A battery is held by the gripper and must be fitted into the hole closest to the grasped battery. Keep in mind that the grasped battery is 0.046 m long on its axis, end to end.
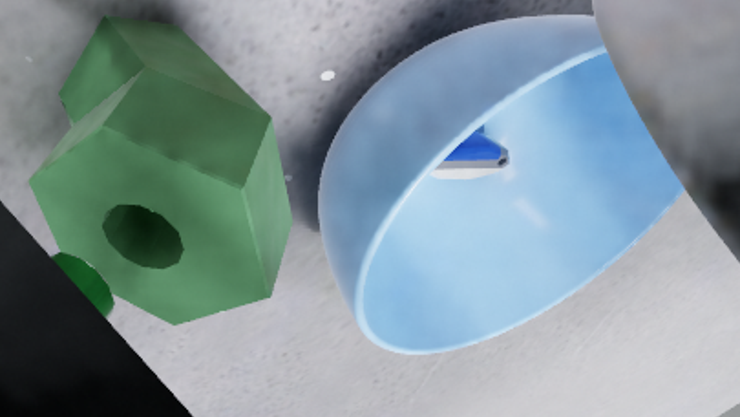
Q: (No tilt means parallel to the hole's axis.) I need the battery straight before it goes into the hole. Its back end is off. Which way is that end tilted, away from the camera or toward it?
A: Away from the camera.
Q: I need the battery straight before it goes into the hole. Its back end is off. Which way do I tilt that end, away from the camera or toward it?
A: Toward the camera.
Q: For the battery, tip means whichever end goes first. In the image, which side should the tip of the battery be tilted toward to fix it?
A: Left
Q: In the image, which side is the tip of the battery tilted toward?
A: Right
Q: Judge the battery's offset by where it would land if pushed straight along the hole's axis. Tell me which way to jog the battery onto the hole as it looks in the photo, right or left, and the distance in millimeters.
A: Right, 6.1 millimeters
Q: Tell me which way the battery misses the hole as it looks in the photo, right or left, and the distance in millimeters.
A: Left, 6.1 millimeters
